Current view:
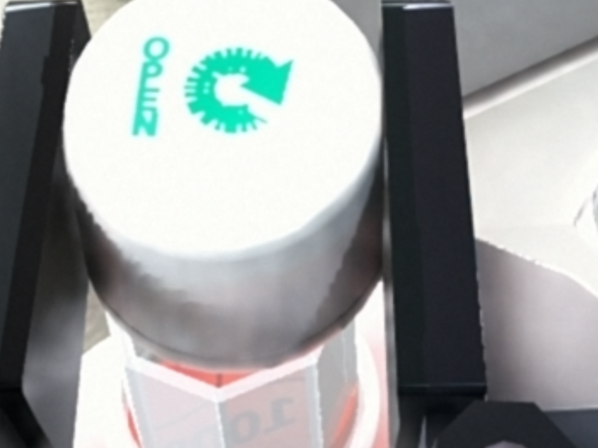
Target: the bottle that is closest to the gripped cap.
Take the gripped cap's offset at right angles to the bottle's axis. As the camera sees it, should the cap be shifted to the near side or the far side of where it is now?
the near side
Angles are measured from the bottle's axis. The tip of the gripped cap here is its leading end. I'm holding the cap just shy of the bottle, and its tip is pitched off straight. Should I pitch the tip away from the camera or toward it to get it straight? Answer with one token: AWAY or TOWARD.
TOWARD
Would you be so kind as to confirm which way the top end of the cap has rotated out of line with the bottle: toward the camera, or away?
Toward
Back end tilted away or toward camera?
toward
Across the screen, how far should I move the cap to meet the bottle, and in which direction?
2.2 mm to the left
